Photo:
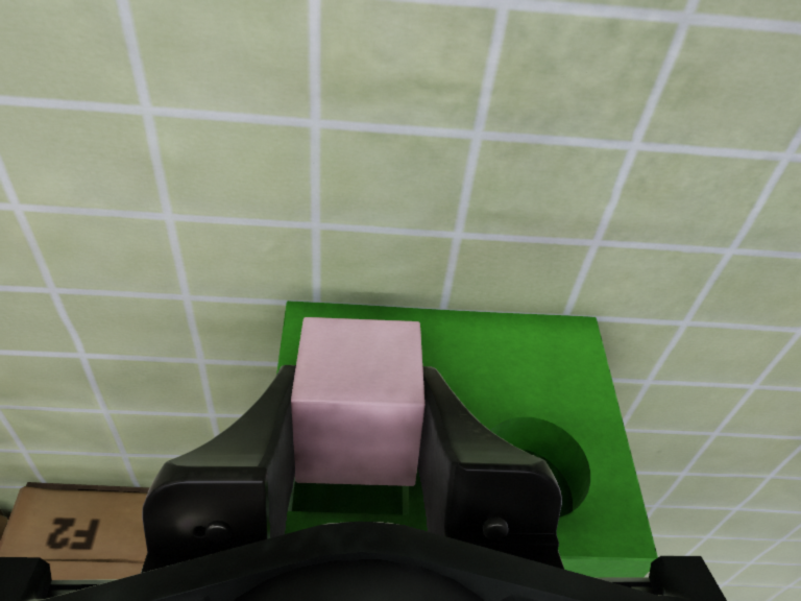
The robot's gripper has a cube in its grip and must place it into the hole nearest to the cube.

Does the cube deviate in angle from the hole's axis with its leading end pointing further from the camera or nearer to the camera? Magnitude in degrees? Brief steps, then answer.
If it were straight, the cube would be seen about 30° from end-on
It's seen about 41° from end-on
Its back end leans 41 - 30 = 11° further from the camera, so its leading end points nearer to the camera
So: nearer, 11°
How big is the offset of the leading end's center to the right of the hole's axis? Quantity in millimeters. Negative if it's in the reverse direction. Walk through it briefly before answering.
Leading end at [357, 439], hole at [350, 458]
Gap along the axis ≈ 4.9 mm
Pushed straight in, it lands at [356, 447]
Its miss has a component of 5.2 px to the right
Scale that way ≈ 3.18 px/mm
Offset = 5.2 / 3.18 = 1.6 mm
So: 1.6
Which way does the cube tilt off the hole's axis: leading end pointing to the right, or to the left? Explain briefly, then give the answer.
Leading end at [357, 439]
30 mm back along its center line: [359, 369]
If it were straight, that would be at [361, 384]
The difference has a component of 3.2 px to the left
At about 3.56 px/mm, that's 3.2 / 3.56 = 0.9 mm
Its back end leans asin(0.9 / 30) = 2° that way, so its leading end points to the right
So: right
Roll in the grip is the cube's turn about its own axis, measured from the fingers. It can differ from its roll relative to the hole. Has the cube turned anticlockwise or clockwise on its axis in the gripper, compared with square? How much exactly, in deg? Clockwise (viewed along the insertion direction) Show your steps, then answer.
Across its leading end, its midline runs from [300, 437] to [413, 441]
Square in the fingers, that would run from [300, 438] to [413, 440]
So it's rolled about 1° clockwise
So: clockwise, 1°
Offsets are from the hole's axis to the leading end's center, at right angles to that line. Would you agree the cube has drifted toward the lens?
No
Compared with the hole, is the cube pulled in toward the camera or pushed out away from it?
Pushed out
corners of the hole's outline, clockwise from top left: [297, 407], [407, 411], [409, 515], [286, 511]
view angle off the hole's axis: 29°
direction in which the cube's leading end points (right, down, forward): [-0.06, 0.79, 0.61]
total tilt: 10°
